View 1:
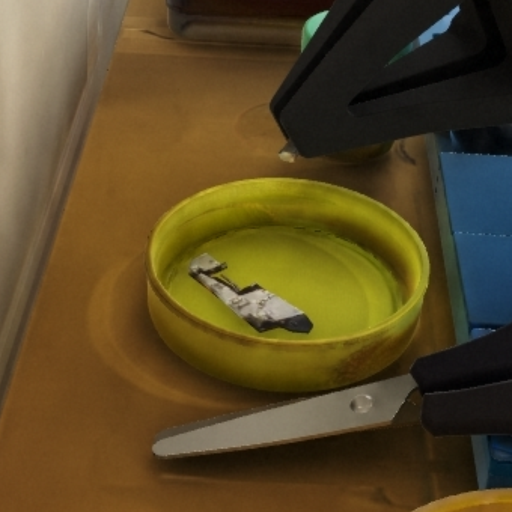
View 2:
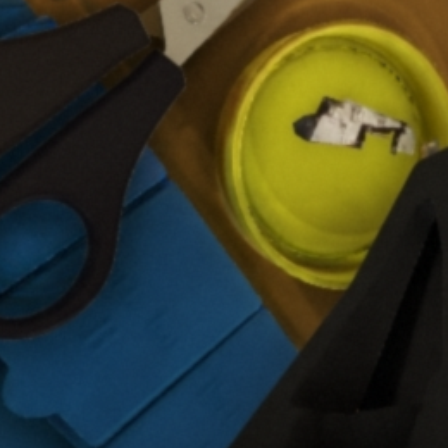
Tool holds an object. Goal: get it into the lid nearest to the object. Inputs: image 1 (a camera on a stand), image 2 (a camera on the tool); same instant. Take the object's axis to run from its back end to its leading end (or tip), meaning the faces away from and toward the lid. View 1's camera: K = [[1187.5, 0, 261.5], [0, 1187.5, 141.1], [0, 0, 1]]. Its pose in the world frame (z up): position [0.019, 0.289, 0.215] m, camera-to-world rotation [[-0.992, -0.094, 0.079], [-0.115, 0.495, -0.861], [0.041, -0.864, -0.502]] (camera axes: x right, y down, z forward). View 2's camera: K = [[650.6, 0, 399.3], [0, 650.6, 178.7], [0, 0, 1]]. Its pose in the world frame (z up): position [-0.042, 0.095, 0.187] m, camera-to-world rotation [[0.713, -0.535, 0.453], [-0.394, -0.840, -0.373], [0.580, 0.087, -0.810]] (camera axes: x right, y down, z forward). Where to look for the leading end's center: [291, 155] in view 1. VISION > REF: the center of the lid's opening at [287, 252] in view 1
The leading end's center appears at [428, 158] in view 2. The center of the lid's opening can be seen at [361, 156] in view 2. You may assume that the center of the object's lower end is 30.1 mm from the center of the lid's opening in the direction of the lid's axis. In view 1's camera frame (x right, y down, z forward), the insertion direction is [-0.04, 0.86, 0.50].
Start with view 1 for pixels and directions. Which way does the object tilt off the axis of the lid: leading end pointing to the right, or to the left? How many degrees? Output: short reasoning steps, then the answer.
Leading end at [291, 155]
10 mm back along its center line: [293, 119]
If it were straight, that would be at [293, 119]
The difference has a component of 0.2 px to the right
At about 4.15 px/mm, that's 0.2 / 4.15 = 0.0 mm
Its back end leans asin(0.0 / 10) = 0° that way
Answer: 0°

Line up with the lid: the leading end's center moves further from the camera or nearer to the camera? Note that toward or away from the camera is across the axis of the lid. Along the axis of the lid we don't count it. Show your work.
View 1: leading end at [291, 155], lid at [287, 252]
View 2: leading end at [428, 158], lid at [361, 156]
Let g be the gap along the axis, d the offset away from view 1's camera, and s the offset to the right in view 1
s ≈ -0.5 mm
In view 1 it looks 23.7 mm out along the axis: 0.81 g + 0.58 d = 23.7
In view 2 it looks -1.4 mm across the axis (down is positive): 0.76 d + 0.65 s = -1.4
Solving: g = 30.3 mm, d = -1.4 mm
Answer: further

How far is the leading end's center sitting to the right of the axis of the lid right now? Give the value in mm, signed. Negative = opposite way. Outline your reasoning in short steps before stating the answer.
Leading end at [291, 155], lid at [287, 252]
Gap along the axis ≈ 30.1 mm
Pushed straight in, it lands at [284, 255]
Its miss has a component of 2.0 px to the left
Scale that way ≈ 3.87 px/mm
Offset = 2.0 / 3.87 = 0.5 mm
Answer: -0.5
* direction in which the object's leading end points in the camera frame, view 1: [-0.05, 0.87, 0.49]
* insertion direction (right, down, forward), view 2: [-0.58, -0.09, 0.81]
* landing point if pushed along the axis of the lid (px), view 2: [360, 151]
